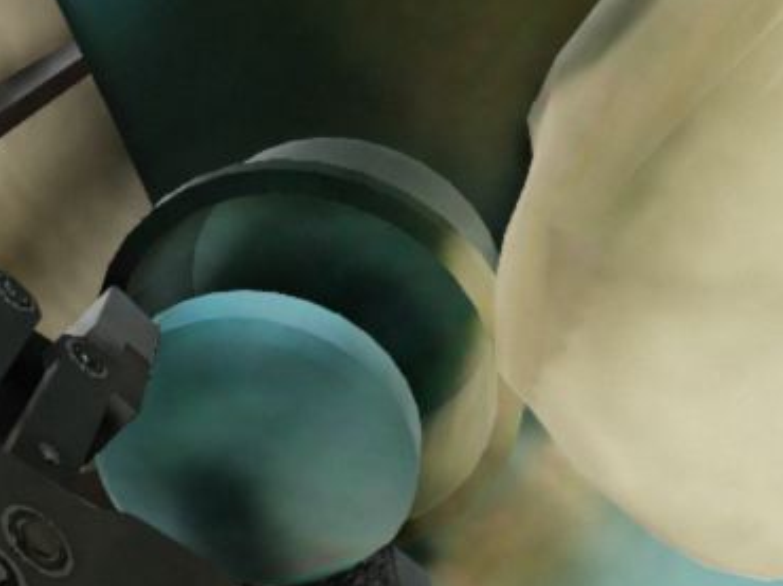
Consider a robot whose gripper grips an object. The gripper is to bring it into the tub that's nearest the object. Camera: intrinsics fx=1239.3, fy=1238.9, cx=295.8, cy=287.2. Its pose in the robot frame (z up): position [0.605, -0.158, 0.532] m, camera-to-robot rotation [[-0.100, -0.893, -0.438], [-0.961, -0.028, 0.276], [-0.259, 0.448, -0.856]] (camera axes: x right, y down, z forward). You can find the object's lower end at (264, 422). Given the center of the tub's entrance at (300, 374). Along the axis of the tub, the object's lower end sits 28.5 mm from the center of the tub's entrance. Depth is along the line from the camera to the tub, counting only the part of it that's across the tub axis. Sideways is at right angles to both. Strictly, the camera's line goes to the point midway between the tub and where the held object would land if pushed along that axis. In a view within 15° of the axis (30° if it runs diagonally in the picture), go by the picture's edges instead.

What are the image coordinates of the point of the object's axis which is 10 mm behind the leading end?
(250, 465)

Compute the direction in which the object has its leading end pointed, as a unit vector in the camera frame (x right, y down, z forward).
[0.16, -0.48, 0.86]

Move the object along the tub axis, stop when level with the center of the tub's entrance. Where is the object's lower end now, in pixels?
(314, 324)

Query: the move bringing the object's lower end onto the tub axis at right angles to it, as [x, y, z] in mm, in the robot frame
[-9.3, 3.3, 0.0]

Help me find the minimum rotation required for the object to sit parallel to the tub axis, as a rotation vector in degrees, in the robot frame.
[-6, 2, 0]

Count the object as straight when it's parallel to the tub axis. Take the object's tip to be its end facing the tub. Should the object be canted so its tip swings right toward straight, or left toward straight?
Right

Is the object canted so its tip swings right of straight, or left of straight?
Left

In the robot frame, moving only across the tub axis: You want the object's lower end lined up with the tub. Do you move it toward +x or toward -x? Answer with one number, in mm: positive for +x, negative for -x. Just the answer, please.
-9.3

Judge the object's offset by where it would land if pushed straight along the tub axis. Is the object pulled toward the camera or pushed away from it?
pulled

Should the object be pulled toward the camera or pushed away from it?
pushed
